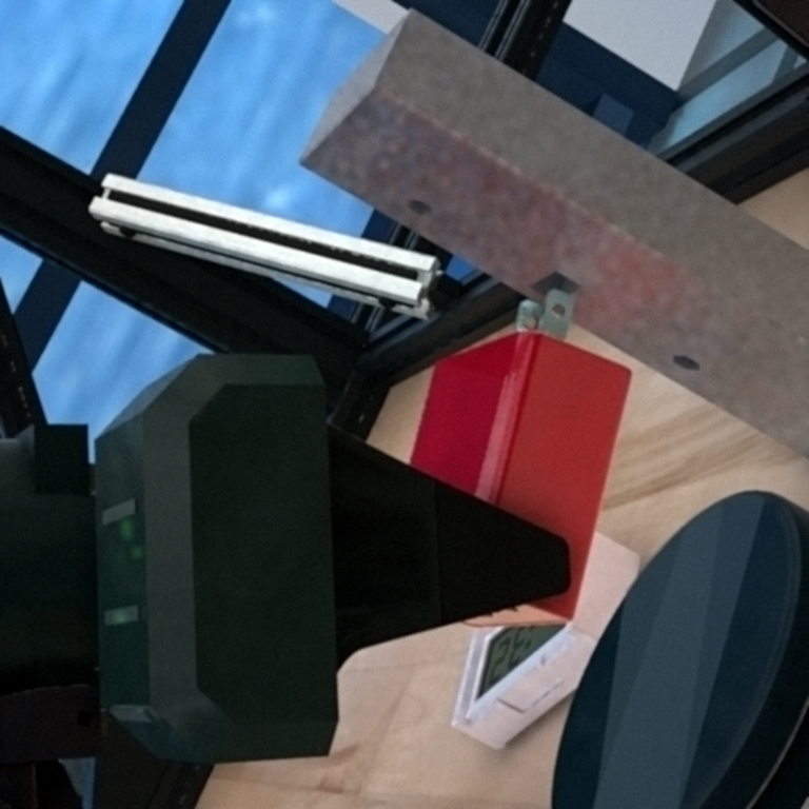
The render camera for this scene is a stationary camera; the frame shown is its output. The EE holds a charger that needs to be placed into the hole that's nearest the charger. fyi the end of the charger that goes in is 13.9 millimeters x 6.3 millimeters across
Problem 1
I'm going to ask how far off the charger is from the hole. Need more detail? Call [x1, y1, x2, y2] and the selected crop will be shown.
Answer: [290, 210, 640, 560]
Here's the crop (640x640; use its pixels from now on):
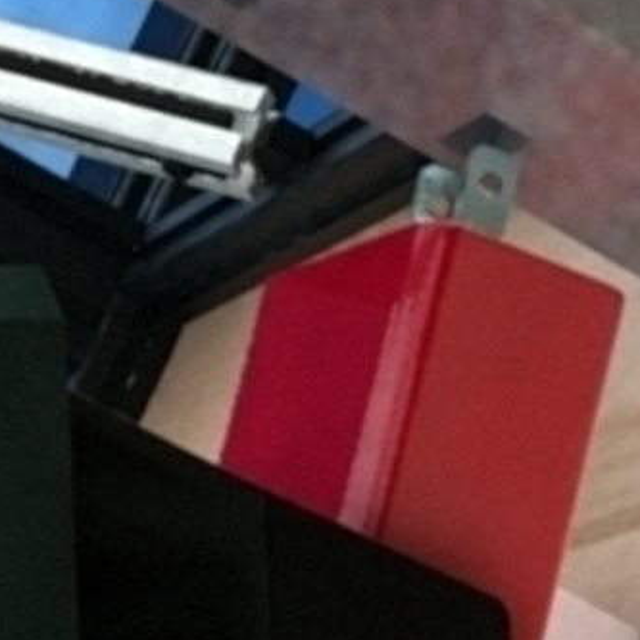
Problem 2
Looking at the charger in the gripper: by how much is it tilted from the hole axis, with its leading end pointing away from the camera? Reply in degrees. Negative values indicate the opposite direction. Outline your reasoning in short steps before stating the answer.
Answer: If it were straight, the charger would be seen about 67° from end-on
It's seen about 71° from end-on
Its rear end leans 71 - 67 = 4° away from the camera, so its leading end points toward the camera
So: -4
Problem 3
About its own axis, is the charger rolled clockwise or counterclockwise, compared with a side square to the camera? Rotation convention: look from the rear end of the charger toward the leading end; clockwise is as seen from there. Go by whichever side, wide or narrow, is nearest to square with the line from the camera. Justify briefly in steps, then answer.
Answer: Across its leading end, its midline runs from [449, 152] to [494, 170]
Square to the camera, that would run from [446, 155] to [497, 168]
So it's rolled about 24° clockwise
So: clockwise
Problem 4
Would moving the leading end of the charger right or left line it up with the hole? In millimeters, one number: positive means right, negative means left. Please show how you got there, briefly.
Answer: Leading end at [471, 161], hole at [485, 141]
Gap along the axis ≈ 3.2 mm
Pushed straight in, it lands at [481, 139]
Its miss has a component of 3.9 px left
Scale that way ≈ 8.34 px/mm
Offset = 3.9 / 8.34 = 0.5 mm
So: 0.5
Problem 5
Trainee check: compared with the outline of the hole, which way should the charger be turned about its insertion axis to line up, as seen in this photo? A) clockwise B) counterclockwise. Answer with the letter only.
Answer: B
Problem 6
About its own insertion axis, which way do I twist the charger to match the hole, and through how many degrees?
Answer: Counterclockwise, through 4 degrees.
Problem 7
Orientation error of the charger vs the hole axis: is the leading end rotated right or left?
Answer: left
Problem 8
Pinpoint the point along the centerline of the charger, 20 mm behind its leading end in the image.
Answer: [432, 317]
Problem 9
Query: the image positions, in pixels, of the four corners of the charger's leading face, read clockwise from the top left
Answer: [422, 163], [476, 141], [522, 160], [467, 181]
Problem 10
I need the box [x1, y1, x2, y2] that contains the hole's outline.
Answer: [435, 111, 536, 169]
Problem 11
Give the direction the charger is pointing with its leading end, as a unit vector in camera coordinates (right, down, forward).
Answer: [0.25, -0.93, 0.25]
